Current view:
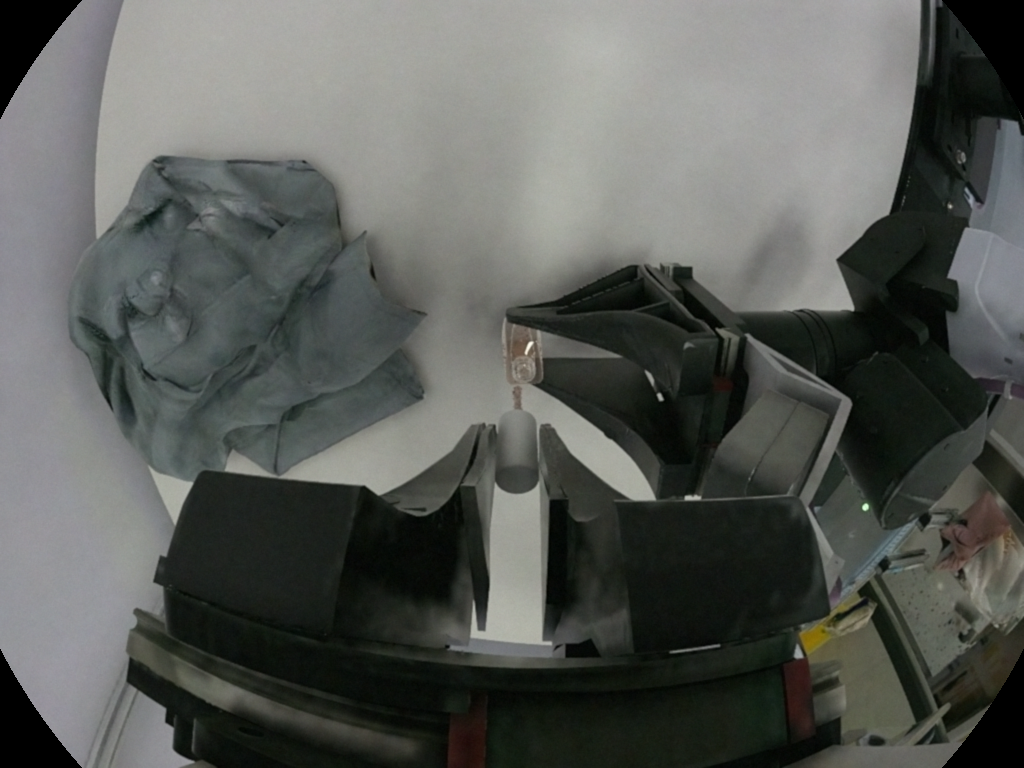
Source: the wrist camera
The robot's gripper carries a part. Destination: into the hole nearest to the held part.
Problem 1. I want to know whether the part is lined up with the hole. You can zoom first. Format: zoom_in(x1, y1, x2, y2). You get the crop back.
zoom_in(470, 340, 570, 440)
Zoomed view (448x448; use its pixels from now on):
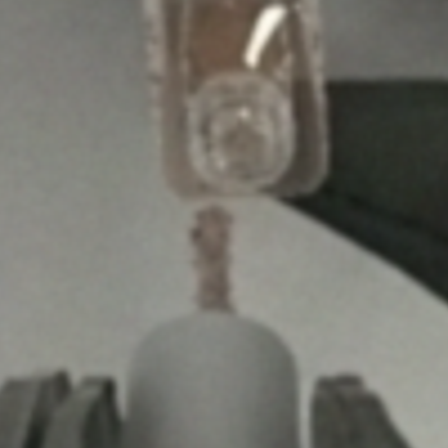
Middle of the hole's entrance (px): (241, 151)
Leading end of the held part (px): (212, 217)
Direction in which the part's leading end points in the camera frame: [0.02, -0.55, 0.84]
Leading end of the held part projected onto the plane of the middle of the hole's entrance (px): (212, 118)
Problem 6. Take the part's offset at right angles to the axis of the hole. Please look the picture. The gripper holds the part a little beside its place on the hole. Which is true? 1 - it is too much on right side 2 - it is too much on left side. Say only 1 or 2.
2
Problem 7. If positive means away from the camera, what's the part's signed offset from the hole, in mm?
-4.1 mm
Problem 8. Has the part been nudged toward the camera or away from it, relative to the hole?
Toward it
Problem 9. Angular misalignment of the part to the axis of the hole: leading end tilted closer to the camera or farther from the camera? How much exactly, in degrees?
4° closer
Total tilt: 4°
